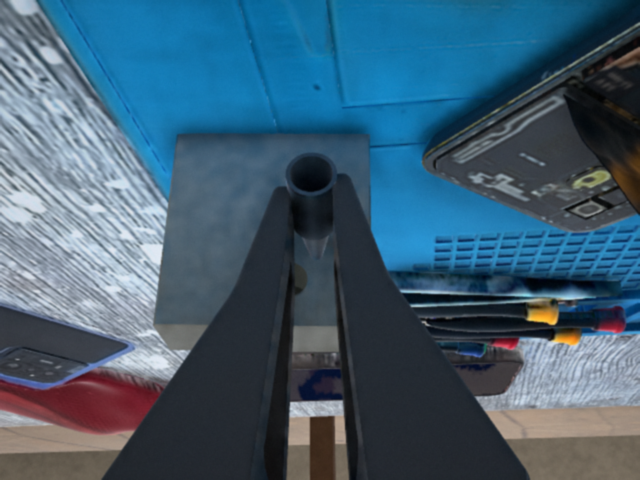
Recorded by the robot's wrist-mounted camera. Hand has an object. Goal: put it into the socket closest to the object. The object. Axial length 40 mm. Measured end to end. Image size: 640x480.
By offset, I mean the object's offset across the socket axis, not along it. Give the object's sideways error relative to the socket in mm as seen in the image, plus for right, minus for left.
+8 mm
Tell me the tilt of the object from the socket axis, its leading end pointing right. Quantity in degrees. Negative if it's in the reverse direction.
0
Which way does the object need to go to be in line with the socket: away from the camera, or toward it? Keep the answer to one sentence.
It needs to go toward the camera.
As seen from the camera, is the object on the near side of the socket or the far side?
far
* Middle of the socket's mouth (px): (288, 279)
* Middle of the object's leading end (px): (316, 255)
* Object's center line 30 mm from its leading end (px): (314, 197)
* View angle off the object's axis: 24°
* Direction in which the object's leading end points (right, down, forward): [0.01, 0.43, 0.90]
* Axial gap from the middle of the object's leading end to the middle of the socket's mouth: 5 mm
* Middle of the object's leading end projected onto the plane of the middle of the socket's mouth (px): (317, 263)
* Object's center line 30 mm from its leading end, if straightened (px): (313, 197)
